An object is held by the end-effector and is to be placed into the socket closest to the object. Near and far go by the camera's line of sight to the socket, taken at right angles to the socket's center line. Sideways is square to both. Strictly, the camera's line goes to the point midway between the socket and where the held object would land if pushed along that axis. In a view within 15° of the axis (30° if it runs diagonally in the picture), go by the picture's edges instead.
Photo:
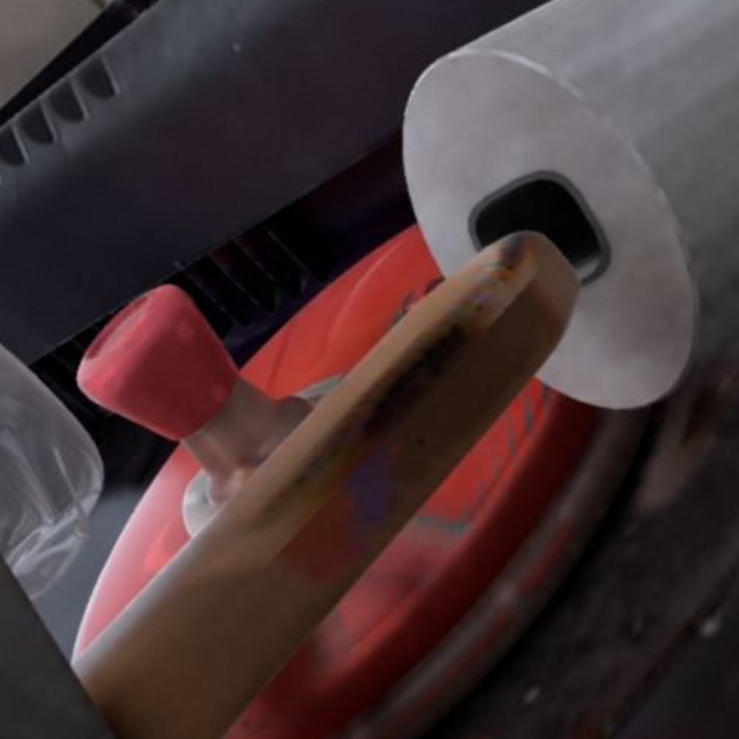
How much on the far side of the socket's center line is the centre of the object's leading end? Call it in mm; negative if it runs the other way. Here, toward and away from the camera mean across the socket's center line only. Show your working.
Leading end at (533, 269), socket at (534, 240)
Gap along the axis ≈ 9.1 mm
Pushed straight in, it lands at (576, 239)
Its miss has a component of 35.1 px towards the camera
Scale that way ≈ 3.82 px/mm
Offset = 35.1 / 3.82 = 9.2 mm
=> -9.2
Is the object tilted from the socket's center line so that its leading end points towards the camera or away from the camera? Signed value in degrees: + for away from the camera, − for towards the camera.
6
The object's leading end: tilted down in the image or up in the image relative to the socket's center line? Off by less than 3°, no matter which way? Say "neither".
Up
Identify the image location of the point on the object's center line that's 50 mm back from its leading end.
(304, 528)
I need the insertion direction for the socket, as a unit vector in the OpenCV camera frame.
[0.70, -0.47, 0.53]
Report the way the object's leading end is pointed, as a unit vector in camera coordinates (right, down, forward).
[0.54, -0.58, 0.61]
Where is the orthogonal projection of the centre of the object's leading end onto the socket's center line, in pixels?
(491, 268)
